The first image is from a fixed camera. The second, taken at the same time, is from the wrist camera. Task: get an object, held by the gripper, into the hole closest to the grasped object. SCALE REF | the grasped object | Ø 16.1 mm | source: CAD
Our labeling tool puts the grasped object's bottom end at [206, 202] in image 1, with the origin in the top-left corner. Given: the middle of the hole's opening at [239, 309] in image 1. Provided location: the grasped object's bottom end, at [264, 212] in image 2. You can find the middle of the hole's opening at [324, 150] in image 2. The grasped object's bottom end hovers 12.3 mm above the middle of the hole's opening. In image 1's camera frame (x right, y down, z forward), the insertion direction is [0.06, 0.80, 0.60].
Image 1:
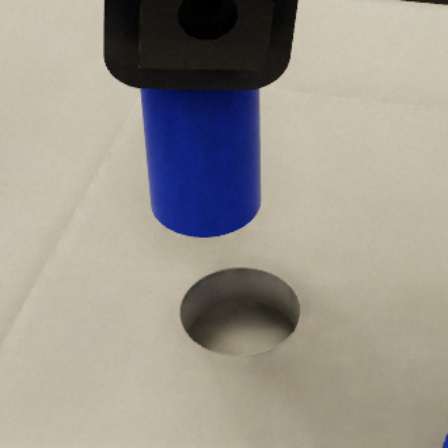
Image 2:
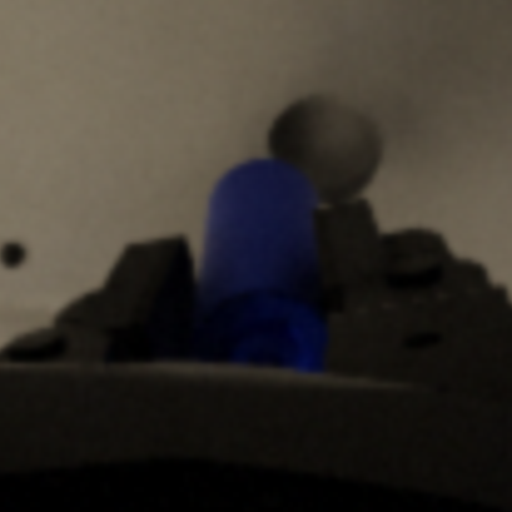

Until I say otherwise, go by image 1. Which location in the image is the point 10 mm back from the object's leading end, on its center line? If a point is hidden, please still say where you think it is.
[203, 148]
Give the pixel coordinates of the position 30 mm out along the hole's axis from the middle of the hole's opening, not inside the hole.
[231, 146]
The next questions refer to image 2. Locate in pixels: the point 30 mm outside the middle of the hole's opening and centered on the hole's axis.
[334, 217]
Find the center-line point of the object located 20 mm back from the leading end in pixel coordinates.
[264, 263]
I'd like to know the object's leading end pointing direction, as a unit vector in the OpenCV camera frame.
[-0.02, -0.14, 0.99]
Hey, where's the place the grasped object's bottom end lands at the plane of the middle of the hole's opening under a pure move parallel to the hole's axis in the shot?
[264, 185]
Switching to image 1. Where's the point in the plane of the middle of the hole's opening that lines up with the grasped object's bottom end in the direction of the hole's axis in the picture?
[210, 263]
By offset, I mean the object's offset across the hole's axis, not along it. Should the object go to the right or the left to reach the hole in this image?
The right
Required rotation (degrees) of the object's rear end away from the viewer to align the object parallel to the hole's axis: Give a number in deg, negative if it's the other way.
0
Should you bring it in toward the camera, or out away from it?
In toward the camera
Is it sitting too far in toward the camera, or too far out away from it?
Too far out away from it
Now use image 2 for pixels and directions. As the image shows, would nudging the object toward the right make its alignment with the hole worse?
No
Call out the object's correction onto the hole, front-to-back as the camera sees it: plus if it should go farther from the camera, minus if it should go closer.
-4.9 mm
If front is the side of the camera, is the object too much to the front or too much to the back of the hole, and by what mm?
Too much to the back, 4.9 mm.
